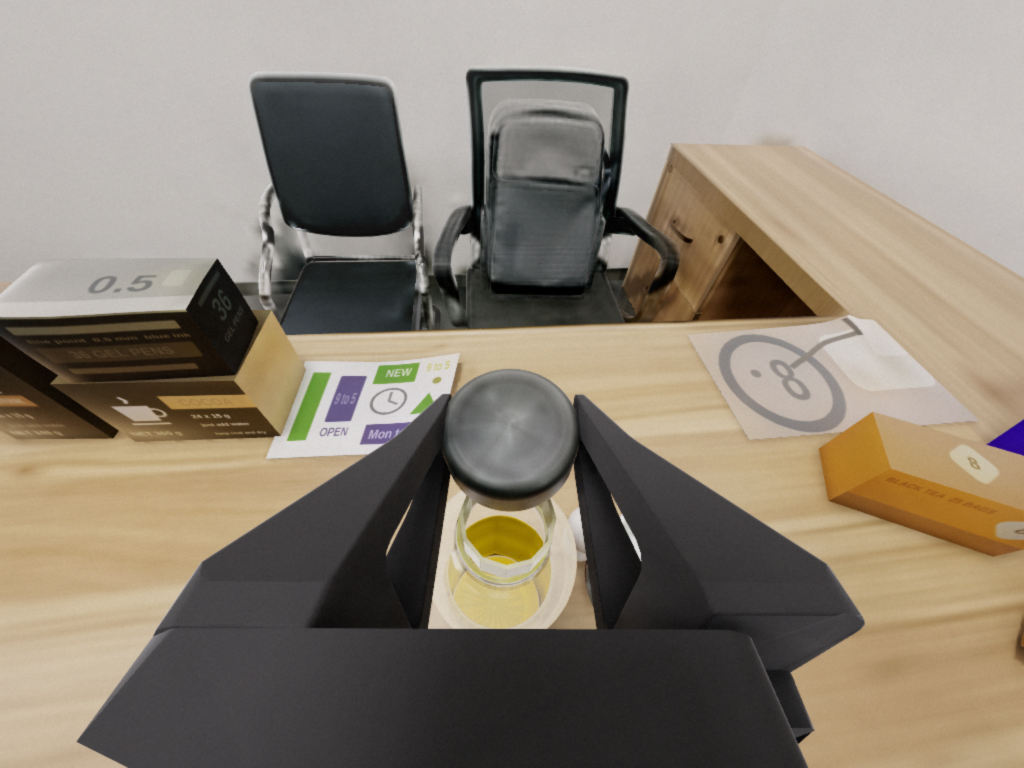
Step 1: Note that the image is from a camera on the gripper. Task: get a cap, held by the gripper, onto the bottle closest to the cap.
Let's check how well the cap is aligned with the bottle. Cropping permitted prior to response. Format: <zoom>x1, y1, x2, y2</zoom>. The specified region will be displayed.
<zoom>330, 360, 640, 670</zoom>
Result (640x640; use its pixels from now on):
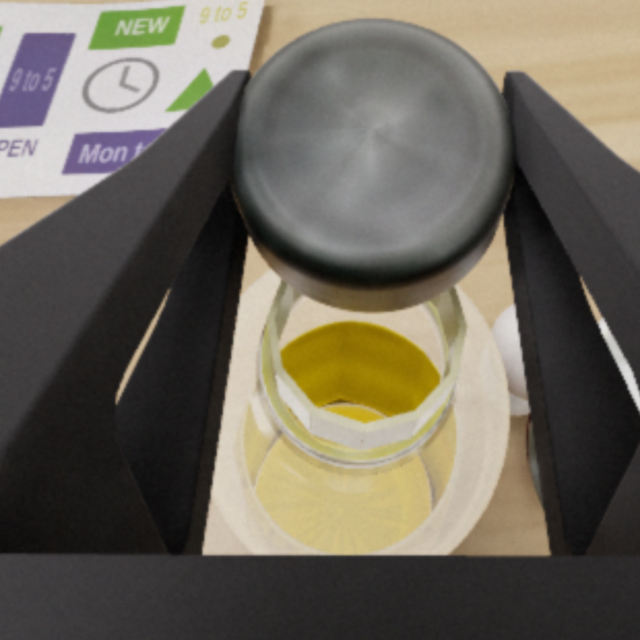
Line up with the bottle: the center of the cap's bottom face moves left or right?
right
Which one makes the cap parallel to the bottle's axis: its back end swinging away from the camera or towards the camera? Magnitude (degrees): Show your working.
If it were straight, the cap would be seen about 29° from end-on
It's seen about 22° from end-on
Its back end leans 29 - 22 = 7° towards the camera, so its leading end points away from the camera
=> away, 7°
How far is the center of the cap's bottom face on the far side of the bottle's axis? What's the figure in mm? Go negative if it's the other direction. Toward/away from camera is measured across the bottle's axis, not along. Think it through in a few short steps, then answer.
Leading end at x=372, y=178, bottle at x=367, y=322
Gap along the axis ≈ 29.3 mm
Pushed straight on, it lands at x=364, y=254
Its miss has a component of 66.4 px away from the camera
Scale that way ≈ 5.29 px/mm
Offset = 66.4 / 5.29 = 12.6 mm
=> 12.6
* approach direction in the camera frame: [-0.06, 0.63, 0.78]
